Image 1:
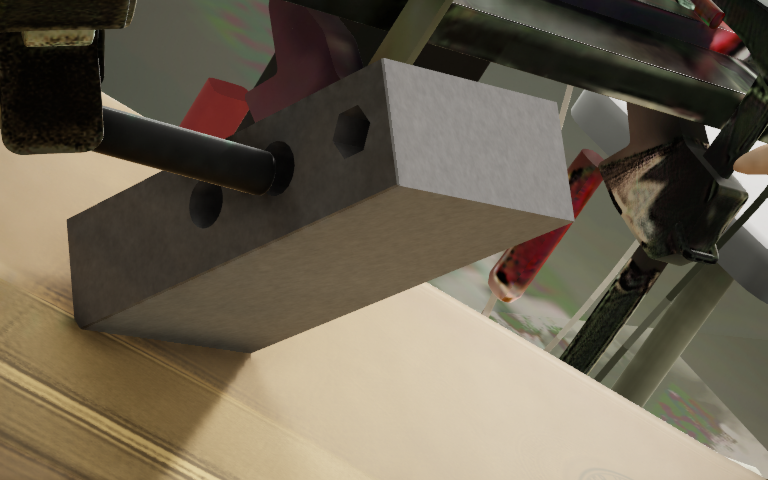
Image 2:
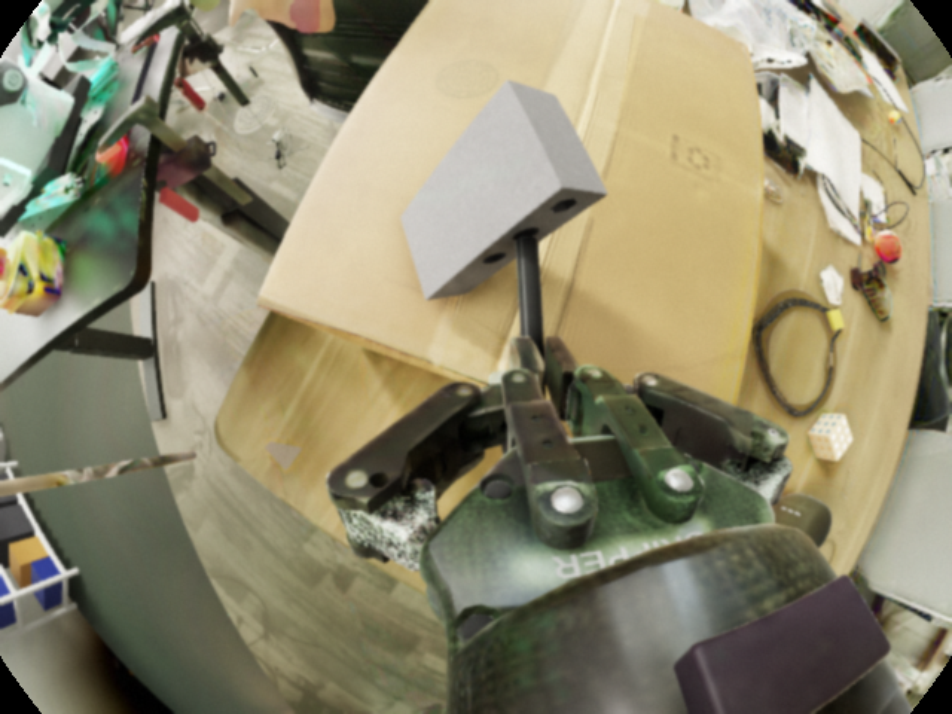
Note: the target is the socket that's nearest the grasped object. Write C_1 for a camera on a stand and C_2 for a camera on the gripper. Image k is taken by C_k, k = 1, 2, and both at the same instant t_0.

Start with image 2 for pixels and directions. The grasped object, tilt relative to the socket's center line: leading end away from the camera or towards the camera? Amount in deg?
1 deg towards
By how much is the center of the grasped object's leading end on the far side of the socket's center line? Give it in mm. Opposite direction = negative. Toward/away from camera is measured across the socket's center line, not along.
2
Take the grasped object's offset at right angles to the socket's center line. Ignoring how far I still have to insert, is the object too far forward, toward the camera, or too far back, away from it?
It's too far back.
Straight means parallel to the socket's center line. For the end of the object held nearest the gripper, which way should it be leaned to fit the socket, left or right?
right
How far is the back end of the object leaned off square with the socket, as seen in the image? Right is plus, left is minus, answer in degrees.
-16°
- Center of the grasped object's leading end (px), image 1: [268, 175]
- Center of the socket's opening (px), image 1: [276, 168]
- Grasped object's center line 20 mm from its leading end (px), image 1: [192, 154]
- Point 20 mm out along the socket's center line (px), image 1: [210, 155]
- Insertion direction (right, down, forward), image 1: [0.72, 0.13, 0.68]
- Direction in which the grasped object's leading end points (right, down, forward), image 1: [0.86, 0.23, 0.46]
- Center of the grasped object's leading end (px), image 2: [526, 238]
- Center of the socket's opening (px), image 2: [525, 234]
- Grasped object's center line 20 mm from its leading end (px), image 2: [529, 279]
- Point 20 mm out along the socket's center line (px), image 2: [540, 273]
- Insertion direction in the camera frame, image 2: [-0.31, -0.95, 0.08]
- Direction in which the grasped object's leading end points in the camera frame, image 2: [-0.04, -1.00, 0.00]
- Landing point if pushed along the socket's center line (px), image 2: [525, 235]
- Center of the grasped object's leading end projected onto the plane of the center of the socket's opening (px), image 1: [272, 176]
